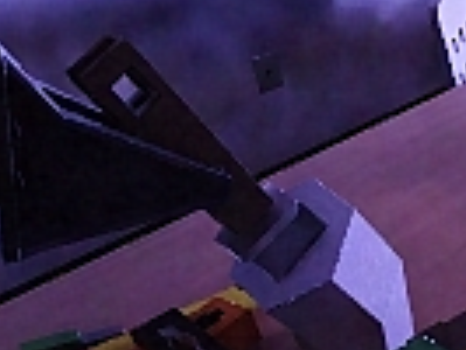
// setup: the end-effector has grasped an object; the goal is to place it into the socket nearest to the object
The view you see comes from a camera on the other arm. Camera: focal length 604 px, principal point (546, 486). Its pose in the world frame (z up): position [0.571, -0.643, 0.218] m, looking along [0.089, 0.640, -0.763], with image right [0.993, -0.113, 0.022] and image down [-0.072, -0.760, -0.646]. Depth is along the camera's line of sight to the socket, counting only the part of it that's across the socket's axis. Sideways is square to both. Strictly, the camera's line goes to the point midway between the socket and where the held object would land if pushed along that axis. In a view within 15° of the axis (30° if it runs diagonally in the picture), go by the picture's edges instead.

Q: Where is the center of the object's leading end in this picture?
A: (263, 230)
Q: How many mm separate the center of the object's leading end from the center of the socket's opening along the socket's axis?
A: 12.3 mm
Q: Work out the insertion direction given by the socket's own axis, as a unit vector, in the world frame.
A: [0.38, 0.37, -0.85]
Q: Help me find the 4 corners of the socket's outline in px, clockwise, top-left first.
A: (299, 201), (329, 225), (278, 285), (250, 259)
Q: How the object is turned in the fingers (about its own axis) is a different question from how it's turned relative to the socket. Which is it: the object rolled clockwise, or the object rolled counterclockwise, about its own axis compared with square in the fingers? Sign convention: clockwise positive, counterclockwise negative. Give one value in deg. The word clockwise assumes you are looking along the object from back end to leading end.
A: -5.5
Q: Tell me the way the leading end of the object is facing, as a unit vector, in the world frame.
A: [0.41, 0.15, -0.90]
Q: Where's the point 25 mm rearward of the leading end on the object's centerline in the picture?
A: (219, 185)
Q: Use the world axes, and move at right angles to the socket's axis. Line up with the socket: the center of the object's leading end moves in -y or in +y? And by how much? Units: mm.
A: Unclear from this view: probably between 6.0 mm -y and 4.0 mm +y. A closer look or another angle would help.
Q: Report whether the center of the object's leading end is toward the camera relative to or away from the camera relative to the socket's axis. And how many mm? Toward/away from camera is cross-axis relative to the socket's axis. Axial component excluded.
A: Hard to tell from this view: somewhere between 6.0 mm toward and 5.0 mm away. I'd look again from closer, or from another side.
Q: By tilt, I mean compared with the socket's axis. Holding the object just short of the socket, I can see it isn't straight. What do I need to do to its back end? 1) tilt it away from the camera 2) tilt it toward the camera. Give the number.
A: 2
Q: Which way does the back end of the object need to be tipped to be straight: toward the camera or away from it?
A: The back end needs to be tipped toward the camera.
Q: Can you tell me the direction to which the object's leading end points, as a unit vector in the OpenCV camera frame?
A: [0.37, 0.43, 0.82]
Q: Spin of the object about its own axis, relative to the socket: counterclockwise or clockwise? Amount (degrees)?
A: Counterclockwise, 5.4°
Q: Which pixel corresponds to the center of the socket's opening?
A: (289, 242)
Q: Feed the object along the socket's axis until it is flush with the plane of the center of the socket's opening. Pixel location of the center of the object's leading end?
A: (282, 246)
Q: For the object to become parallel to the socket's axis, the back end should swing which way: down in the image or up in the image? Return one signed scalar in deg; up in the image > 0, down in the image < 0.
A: -6.1
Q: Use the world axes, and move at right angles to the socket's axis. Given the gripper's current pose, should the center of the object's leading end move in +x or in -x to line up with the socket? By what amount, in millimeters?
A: +x, 3.9 mm
